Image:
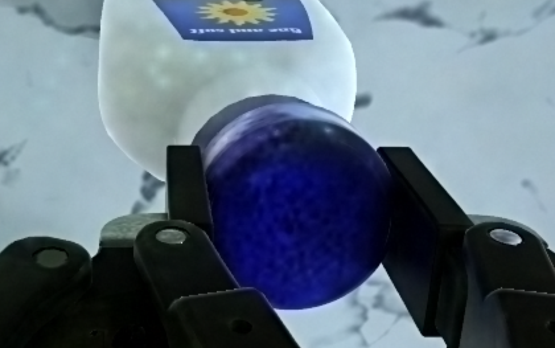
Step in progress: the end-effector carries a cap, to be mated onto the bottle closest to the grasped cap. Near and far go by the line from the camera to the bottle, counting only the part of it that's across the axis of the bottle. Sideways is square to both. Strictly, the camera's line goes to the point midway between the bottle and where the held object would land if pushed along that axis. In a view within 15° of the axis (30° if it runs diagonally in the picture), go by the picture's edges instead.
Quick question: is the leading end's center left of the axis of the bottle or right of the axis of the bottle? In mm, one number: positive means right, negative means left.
1.9
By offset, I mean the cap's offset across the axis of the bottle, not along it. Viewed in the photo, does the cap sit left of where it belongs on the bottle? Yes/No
No
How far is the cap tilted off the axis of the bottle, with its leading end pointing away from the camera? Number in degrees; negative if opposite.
8
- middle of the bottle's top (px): (264, 171)
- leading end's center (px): (284, 192)
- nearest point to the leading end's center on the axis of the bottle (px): (272, 187)
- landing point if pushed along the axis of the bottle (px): (276, 176)
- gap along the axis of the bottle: 7.5 mm
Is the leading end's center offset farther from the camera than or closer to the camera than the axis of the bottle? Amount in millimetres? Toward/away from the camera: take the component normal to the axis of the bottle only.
2.4 mm farther
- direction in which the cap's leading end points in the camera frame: [-0.02, -0.26, 0.97]
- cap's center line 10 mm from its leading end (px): (293, 210)
